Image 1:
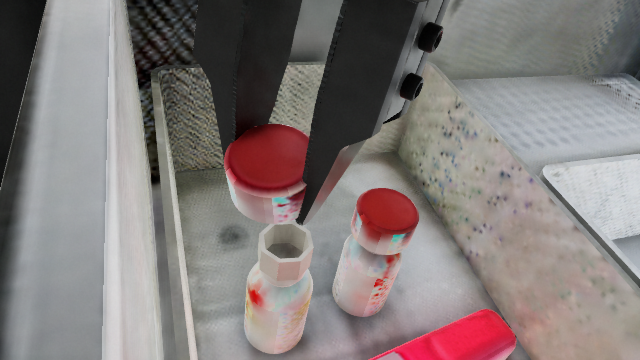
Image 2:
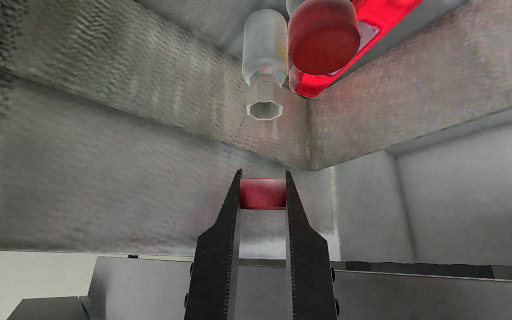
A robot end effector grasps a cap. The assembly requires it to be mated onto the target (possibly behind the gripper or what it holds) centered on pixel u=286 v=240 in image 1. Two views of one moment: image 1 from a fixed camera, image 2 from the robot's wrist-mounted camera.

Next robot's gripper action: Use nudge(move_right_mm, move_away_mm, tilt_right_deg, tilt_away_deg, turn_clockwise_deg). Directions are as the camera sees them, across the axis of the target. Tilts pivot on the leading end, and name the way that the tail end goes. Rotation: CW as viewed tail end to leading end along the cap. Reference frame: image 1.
nudge(5.2, 8.4, 6, 11, 0)
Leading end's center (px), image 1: [274, 187]
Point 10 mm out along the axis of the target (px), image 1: [289, 219]
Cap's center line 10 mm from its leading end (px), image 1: [272, 163]
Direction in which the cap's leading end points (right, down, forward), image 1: [-0.03, 0.60, 0.80]
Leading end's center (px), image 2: [263, 180]
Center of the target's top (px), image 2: [264, 110]
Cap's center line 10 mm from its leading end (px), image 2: [263, 202]
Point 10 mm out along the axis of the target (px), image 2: [264, 129]
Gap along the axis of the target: 30.8 mm
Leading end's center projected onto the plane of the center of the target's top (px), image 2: [264, 121]
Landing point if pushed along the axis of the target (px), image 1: [266, 259]
